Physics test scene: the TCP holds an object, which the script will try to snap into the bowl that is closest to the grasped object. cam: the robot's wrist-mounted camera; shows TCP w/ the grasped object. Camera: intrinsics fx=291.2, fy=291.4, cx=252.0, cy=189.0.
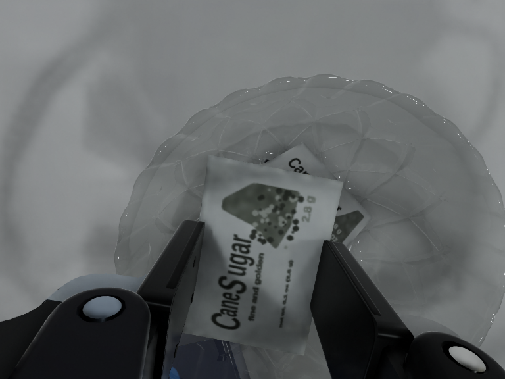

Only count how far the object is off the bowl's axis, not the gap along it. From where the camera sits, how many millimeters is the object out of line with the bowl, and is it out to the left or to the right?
13.6 mm, to the left

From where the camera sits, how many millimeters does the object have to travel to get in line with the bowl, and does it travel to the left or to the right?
13.6 mm, to the right

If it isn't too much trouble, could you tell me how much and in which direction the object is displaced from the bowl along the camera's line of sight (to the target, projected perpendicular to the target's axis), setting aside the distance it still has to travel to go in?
13.3 mm toward the camera

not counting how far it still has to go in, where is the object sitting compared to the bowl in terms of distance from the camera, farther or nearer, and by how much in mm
nearer, 13.3 mm

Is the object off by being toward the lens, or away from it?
Toward the lens, 13.3 mm.
